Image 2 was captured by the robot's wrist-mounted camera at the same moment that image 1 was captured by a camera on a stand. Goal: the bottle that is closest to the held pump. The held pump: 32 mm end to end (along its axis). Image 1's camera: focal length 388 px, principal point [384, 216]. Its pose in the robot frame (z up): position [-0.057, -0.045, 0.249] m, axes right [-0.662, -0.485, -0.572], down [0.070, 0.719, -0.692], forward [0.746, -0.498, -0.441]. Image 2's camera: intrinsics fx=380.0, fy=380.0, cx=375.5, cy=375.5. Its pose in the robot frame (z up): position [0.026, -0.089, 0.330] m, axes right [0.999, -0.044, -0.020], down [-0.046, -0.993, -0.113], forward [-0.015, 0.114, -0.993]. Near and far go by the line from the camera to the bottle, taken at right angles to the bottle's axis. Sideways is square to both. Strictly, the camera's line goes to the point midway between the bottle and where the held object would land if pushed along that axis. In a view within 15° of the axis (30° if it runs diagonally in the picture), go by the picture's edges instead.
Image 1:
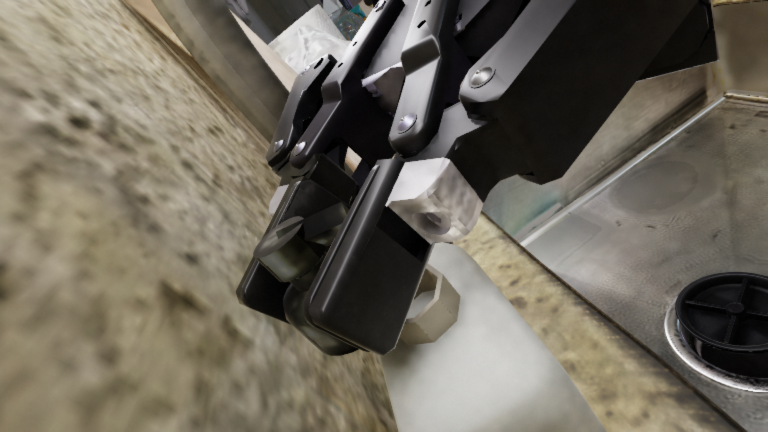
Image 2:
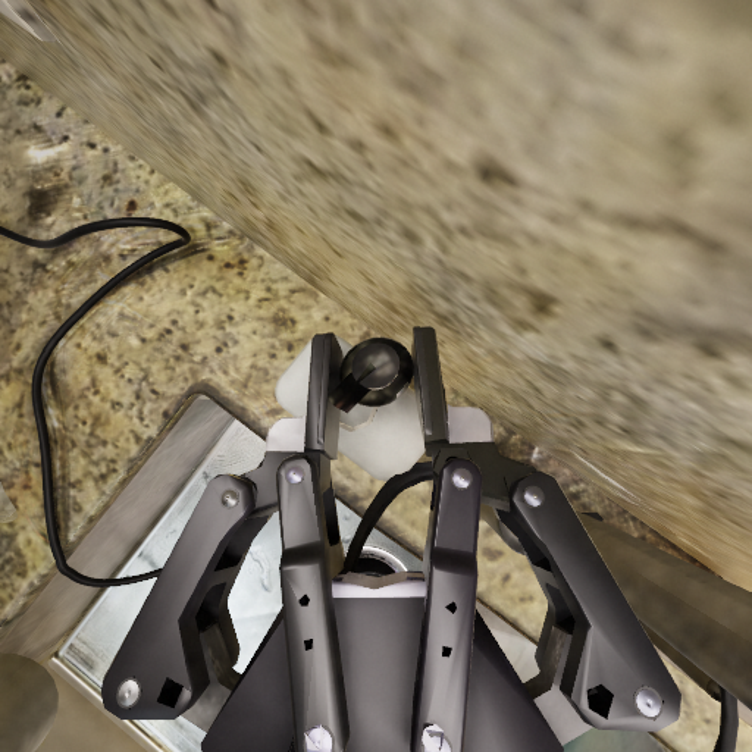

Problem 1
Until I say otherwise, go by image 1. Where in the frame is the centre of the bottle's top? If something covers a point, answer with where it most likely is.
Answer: [409, 293]
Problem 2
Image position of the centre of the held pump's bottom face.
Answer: [356, 317]
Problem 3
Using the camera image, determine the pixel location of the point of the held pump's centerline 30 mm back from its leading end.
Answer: [278, 237]
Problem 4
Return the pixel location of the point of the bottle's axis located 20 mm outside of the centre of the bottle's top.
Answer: [363, 242]
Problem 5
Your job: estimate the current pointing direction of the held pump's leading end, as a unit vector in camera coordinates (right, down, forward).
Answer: [0.56, 0.71, 0.43]
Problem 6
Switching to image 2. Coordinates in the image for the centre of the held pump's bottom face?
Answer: [377, 374]
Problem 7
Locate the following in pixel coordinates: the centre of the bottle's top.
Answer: [351, 405]
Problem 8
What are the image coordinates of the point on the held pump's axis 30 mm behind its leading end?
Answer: [375, 365]
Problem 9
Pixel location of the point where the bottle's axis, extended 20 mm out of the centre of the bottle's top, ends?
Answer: [346, 402]
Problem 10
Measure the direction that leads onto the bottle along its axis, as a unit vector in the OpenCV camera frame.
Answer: [0.02, 0.11, 0.99]
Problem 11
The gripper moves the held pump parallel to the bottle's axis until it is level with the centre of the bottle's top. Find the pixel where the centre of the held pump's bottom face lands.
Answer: [377, 375]
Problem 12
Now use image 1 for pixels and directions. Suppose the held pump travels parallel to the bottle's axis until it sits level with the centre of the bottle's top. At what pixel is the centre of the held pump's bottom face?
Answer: [363, 323]
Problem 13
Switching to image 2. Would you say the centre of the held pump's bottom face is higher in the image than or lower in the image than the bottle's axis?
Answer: higher
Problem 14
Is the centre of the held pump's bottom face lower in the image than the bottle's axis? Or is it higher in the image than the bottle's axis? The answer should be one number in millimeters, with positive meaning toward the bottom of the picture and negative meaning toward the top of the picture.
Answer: -11
